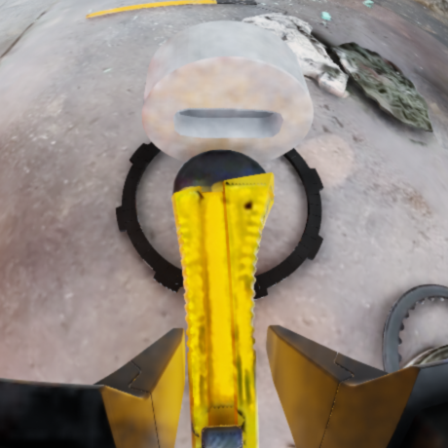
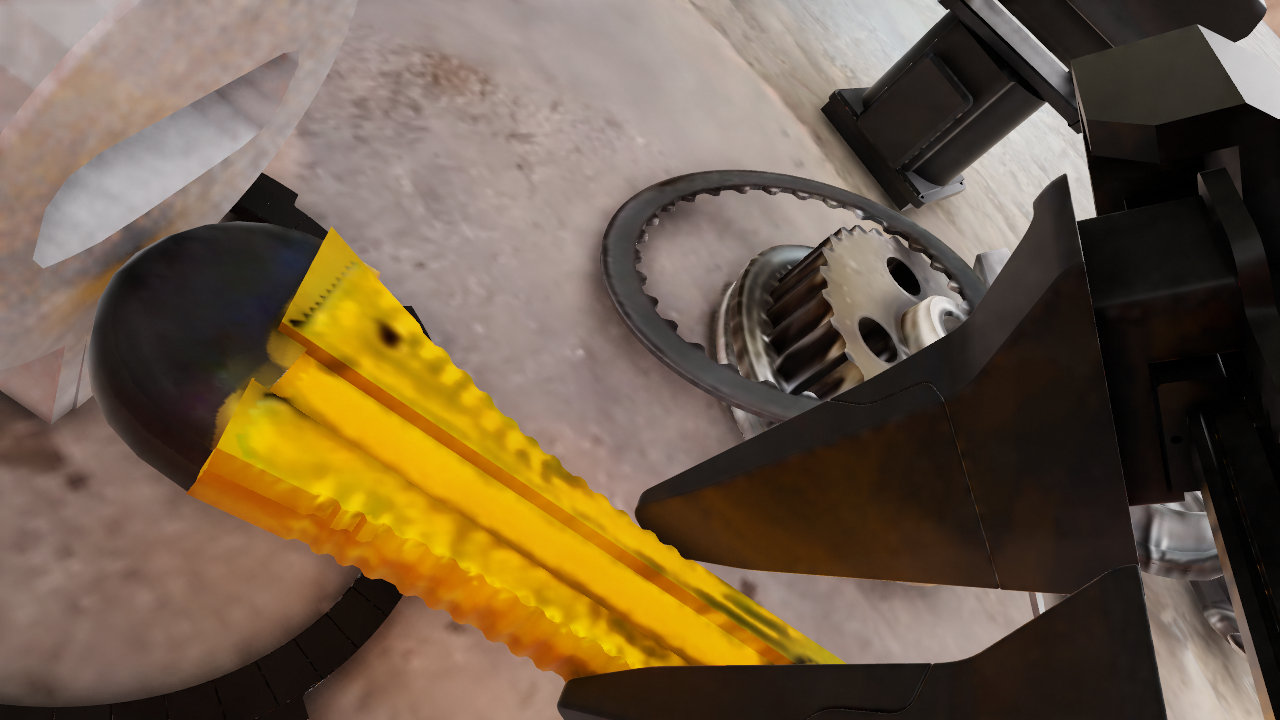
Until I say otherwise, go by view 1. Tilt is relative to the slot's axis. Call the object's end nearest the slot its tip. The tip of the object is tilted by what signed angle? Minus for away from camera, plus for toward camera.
-4°
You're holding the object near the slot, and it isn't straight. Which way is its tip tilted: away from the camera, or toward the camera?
away
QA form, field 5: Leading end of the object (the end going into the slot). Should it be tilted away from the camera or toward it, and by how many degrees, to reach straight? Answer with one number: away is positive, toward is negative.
-4°
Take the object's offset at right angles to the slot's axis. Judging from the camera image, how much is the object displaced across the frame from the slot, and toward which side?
4.5 mm toward the left
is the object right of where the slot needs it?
no
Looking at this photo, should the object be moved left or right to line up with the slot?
It should be moved right.
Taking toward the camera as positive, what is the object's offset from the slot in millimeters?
-20.5 mm
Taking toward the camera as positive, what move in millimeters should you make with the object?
20.5 mm
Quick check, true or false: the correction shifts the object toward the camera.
True
